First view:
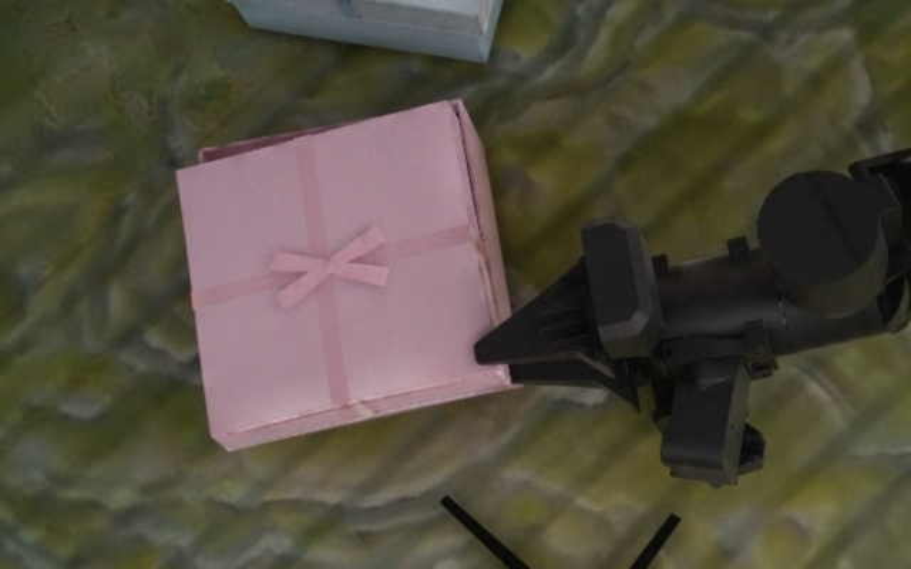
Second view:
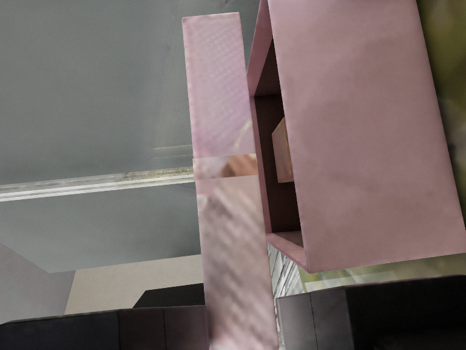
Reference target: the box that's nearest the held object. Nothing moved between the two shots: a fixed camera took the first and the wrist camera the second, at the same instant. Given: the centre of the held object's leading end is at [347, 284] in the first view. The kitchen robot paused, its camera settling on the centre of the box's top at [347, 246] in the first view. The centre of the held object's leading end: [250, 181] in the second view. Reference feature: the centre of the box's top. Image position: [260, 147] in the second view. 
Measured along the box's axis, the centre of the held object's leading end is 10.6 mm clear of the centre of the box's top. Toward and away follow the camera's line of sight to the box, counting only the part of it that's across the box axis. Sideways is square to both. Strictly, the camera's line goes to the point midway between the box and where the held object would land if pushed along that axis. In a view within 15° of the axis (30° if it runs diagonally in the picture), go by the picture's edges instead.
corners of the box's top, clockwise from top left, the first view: [196, 149], [461, 93], [505, 348], [231, 403]

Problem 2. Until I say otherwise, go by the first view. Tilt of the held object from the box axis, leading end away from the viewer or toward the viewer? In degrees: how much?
2° toward

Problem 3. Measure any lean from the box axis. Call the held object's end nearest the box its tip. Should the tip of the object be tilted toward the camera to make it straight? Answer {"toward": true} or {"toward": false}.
{"toward": false}
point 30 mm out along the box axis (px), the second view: [220, 151]
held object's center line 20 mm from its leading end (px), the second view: [223, 184]
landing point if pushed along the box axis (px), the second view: [264, 180]

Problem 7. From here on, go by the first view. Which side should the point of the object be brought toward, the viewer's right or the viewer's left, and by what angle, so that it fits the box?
The viewer's left, 3°
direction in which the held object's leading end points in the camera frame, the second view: [0.99, -0.11, -0.01]
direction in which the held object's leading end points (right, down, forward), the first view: [0.23, 0.31, 0.92]
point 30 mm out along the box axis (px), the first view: [336, 228]

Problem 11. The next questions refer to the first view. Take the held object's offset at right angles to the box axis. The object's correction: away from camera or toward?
Away from the camera.

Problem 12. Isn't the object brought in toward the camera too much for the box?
Yes
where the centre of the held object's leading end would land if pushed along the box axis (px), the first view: [351, 290]
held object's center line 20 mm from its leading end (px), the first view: [337, 272]

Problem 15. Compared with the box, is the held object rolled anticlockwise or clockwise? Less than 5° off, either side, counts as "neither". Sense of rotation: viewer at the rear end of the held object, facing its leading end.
neither

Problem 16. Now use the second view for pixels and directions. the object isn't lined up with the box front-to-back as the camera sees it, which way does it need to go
back, away from the camera

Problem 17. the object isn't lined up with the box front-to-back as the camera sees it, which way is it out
forward, toward the camera
